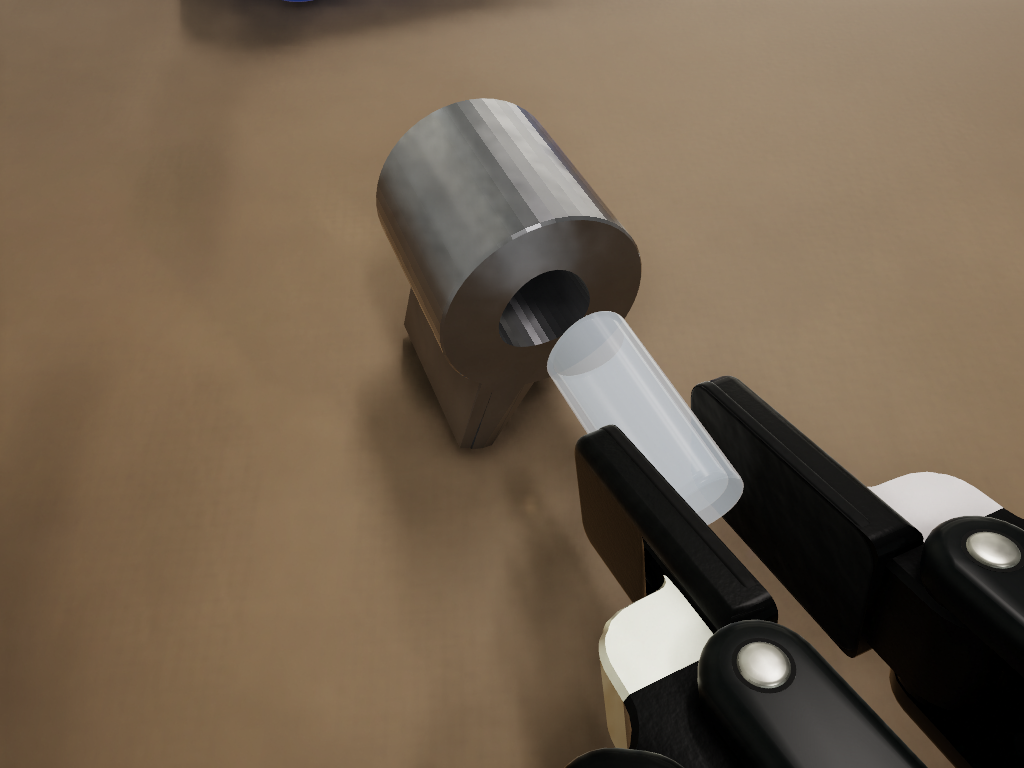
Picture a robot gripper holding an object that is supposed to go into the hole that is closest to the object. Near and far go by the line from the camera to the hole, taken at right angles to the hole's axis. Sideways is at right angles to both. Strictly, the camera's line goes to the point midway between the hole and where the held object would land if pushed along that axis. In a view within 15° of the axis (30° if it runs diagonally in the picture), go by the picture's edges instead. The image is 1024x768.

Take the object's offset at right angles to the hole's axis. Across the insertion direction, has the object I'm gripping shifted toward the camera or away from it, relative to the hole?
It has shifted toward the camera.
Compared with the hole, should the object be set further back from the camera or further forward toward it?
Further back
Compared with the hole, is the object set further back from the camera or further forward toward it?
Further forward
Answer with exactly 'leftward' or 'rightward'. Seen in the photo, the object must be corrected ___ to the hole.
leftward
